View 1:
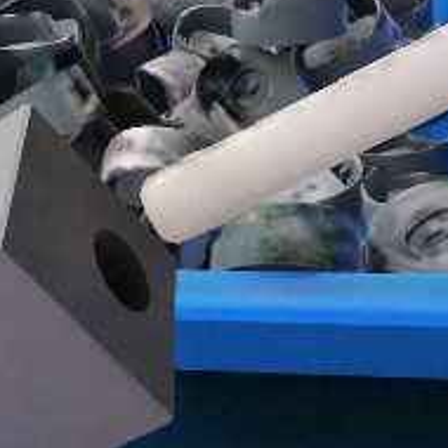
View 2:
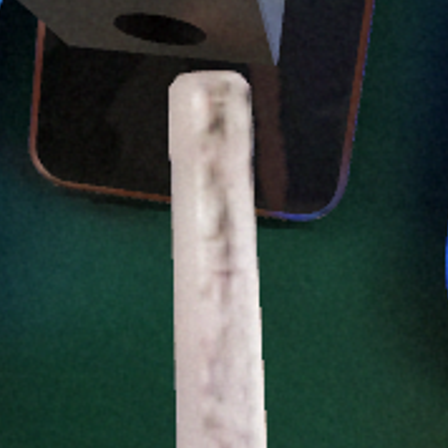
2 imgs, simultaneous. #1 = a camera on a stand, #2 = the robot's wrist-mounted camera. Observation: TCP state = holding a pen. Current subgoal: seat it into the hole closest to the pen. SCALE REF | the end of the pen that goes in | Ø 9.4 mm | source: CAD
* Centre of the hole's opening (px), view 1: (122, 270)
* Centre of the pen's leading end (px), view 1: (153, 215)
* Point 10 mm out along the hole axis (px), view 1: (190, 233)
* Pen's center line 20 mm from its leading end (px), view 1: (300, 141)
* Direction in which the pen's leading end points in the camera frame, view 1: [-0.85, 0.46, 0.23]
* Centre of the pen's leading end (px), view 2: (208, 75)
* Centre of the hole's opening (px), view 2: (159, 30)
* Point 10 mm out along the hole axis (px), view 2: (144, 115)
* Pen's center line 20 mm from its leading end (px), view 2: (214, 269)
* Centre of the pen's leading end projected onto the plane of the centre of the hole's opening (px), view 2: (214, 33)
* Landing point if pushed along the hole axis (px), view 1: (122, 233)

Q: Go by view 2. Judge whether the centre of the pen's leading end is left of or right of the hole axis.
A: Right

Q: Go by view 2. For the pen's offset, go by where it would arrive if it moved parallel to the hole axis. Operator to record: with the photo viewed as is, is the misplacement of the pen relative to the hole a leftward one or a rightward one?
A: Rightward

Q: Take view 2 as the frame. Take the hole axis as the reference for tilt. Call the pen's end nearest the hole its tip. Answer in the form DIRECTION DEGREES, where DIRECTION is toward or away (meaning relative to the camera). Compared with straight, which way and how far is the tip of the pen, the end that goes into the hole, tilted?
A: toward 6

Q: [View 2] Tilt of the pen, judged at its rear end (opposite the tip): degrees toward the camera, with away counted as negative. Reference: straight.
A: -6°

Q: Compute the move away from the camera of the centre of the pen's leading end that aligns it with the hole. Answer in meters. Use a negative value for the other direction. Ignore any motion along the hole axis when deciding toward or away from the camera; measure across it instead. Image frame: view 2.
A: +0.0021

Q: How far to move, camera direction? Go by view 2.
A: 2.1 mm away from the camera.

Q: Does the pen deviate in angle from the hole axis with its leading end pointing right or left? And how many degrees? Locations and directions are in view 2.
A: 11° left

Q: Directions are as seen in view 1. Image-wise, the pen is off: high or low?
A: High

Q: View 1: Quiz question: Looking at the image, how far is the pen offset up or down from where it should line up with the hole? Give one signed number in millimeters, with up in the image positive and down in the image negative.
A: +4.0 mm
